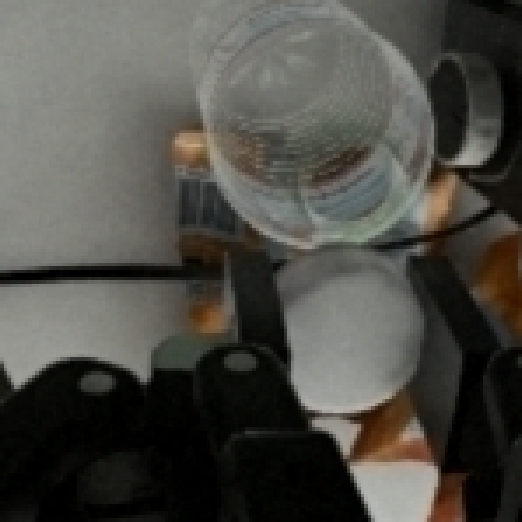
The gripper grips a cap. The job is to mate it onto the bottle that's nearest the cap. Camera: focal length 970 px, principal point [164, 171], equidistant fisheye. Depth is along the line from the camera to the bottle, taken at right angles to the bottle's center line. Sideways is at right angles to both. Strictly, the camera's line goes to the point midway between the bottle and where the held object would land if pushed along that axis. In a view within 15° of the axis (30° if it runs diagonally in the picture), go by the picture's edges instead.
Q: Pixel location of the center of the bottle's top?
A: [349, 180]

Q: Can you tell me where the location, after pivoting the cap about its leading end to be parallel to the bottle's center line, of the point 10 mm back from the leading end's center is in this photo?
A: [347, 343]

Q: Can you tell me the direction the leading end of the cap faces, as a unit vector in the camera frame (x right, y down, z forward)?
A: [0.00, -0.34, 0.94]

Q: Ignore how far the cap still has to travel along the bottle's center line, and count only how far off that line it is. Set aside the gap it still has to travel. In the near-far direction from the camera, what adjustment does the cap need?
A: Move it farther from the camera.

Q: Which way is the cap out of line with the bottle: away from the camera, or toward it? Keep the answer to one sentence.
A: It is out of line toward the camera.

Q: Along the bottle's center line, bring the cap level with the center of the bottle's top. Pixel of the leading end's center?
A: [283, 180]

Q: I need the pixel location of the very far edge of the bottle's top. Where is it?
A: [371, 229]

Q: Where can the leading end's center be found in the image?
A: [336, 315]

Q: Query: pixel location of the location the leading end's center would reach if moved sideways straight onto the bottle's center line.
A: [425, 313]

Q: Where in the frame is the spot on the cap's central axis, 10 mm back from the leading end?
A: [346, 344]

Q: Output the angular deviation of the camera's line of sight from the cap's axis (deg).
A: 30

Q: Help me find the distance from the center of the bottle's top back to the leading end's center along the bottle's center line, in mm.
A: 69
